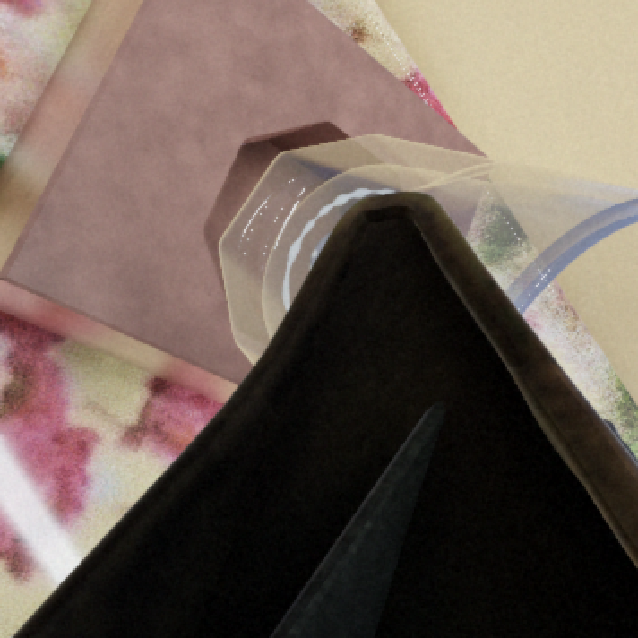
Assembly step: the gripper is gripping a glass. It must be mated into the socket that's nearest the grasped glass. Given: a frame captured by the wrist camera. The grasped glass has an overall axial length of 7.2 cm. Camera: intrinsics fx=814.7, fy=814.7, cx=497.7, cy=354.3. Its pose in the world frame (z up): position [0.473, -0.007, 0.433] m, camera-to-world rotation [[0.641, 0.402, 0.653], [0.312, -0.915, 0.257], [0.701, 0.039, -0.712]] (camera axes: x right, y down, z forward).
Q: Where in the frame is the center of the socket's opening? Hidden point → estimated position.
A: (323, 246)

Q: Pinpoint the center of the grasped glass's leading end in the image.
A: (334, 257)

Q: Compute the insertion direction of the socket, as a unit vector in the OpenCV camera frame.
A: [-0.70, -0.04, 0.71]

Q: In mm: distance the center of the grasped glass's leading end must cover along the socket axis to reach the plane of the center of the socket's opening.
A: 25.0 mm

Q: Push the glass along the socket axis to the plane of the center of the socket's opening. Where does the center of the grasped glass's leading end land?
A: (269, 263)

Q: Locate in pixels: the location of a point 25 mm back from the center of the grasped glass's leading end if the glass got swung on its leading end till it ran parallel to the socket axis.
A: (415, 251)

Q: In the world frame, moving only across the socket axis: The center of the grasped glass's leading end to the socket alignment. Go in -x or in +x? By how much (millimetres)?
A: +x, 10.2 mm

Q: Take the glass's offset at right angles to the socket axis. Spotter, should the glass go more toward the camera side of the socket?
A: No

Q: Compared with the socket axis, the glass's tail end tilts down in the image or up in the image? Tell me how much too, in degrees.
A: Down, 21°

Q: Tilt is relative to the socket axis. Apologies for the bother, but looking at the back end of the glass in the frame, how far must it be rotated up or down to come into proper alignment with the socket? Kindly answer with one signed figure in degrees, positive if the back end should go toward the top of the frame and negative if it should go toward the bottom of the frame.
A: +21°

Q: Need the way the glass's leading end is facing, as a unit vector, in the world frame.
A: [-0.16, 0.32, -0.93]

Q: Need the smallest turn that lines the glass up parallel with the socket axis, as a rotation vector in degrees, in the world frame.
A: [-19, -10, 0]

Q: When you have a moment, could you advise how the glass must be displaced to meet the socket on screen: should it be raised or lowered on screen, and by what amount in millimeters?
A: Raised, 2.6 mm

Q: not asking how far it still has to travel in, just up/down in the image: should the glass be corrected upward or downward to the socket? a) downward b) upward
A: b

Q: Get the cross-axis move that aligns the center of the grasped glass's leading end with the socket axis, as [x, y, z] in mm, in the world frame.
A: [10.2, 9.9, 0.0]
